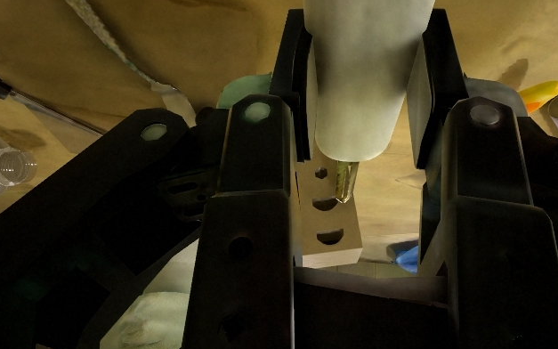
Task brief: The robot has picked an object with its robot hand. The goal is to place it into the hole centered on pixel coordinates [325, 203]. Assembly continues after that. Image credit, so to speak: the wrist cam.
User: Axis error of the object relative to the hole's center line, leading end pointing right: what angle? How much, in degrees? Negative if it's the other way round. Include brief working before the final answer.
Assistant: Leading end at [343, 202]
50 mm back along its center line: [348, 164]
If it were straight, that would be at [348, 164]
The difference has a component of 0.2 px left
At about 2.21 px/mm, that's 0.2 / 2.21 = 0.1 mm
Its rear end leans asin(0.1 / 50) = 0° that way
So: 0
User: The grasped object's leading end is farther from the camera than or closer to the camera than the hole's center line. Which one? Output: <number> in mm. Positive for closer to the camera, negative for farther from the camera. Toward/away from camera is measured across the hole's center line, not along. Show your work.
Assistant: Leading end at [343, 202], hole at [325, 203]
Gap along the axis ≈ 1.4 mm
Pushed straight in, it lands at [343, 203]
Its miss has a component of 2.0 px farther from the camera
Scale that way ≈ 1.61 px/mm
Offset = 2.0 / 1.61 = 1.2 mm
So: -1.2
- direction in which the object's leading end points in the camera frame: [0.04, 0.39, 0.92]
